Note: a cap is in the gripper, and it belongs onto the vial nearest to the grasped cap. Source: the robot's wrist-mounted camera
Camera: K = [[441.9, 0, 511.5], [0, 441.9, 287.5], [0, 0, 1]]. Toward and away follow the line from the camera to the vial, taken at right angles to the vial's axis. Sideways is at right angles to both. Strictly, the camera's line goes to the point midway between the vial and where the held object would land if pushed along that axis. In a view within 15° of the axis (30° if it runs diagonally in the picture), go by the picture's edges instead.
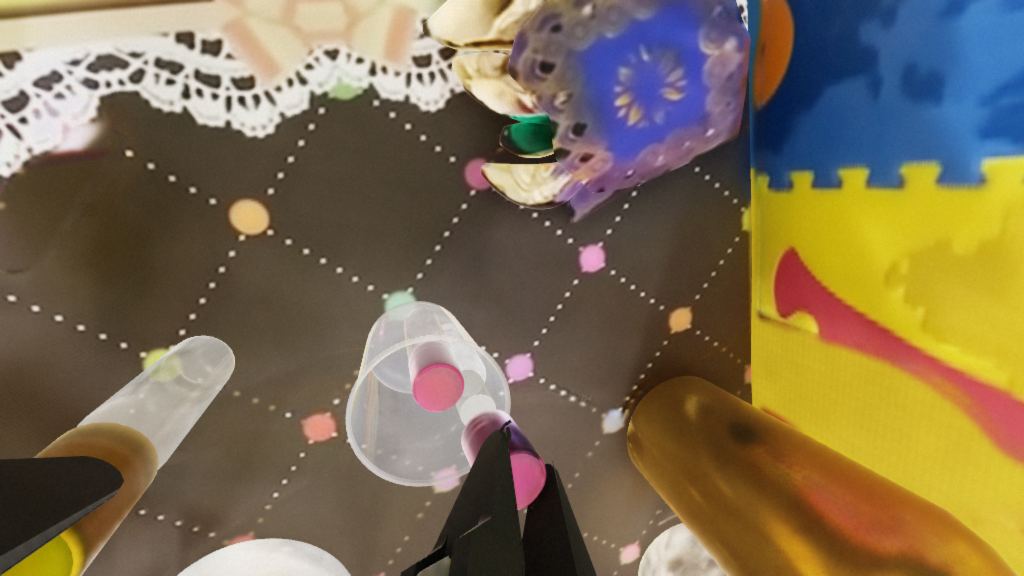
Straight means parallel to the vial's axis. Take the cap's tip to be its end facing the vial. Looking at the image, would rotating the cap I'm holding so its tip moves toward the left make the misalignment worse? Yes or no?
Yes

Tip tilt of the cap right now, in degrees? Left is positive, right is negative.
+4°

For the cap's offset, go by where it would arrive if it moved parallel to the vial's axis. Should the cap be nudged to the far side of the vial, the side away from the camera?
Yes

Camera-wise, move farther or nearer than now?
Farther

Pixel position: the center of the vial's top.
[478, 411]

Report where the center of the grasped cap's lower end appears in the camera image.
[489, 436]

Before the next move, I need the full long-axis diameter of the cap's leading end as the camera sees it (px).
58 px

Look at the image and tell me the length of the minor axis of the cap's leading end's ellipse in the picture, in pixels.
49 px

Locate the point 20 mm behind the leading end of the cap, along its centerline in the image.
[511, 473]

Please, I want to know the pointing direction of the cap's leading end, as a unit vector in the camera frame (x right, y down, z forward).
[-0.33, -0.16, 0.93]

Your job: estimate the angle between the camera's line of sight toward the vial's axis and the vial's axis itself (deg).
31°

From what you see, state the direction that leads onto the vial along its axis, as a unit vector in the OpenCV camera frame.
[-0.28, -0.22, 0.93]

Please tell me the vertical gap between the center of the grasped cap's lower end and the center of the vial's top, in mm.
19 mm

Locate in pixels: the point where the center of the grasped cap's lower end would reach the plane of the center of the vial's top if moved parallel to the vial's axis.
[476, 406]

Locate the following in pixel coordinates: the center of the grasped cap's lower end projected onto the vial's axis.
[491, 442]

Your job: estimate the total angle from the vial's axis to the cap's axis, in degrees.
4°
